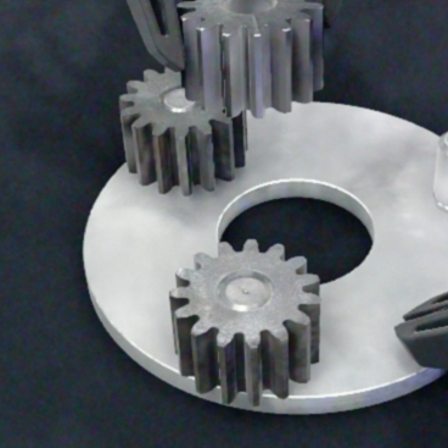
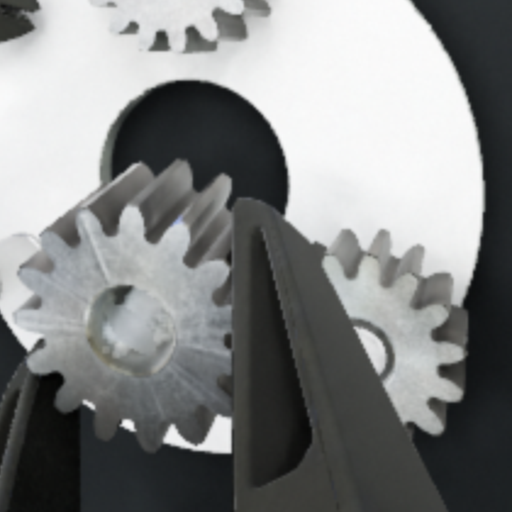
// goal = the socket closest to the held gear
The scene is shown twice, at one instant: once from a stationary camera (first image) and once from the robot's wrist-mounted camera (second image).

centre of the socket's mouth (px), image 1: (295, 230)
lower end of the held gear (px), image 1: (252, 83)
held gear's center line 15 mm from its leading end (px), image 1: (250, 38)
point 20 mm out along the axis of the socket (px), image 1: (295, 183)
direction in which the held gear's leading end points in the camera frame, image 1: [0.07, 0.80, 0.59]
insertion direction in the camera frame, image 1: [0.08, 0.71, 0.70]
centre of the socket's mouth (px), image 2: (189, 179)
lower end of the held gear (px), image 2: (178, 267)
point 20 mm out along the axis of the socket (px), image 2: (161, 193)
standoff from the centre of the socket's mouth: 50 mm
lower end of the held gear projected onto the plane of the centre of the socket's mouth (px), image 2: (246, 214)
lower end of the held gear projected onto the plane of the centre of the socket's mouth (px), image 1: (256, 209)
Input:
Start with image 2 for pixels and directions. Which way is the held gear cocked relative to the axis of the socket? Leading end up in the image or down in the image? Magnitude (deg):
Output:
7.7° up
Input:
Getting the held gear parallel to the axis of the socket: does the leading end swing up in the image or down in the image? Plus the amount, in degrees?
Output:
7.7° down
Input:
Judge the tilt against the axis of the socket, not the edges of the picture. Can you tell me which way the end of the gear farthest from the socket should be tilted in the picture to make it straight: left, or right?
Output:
Left
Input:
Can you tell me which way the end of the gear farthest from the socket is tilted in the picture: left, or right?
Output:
Right
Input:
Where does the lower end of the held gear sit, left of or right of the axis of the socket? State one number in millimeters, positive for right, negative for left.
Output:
+15
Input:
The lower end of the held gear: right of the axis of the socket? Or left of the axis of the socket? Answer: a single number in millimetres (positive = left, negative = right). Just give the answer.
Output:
-15
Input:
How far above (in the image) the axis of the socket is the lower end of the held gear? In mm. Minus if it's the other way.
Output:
-8
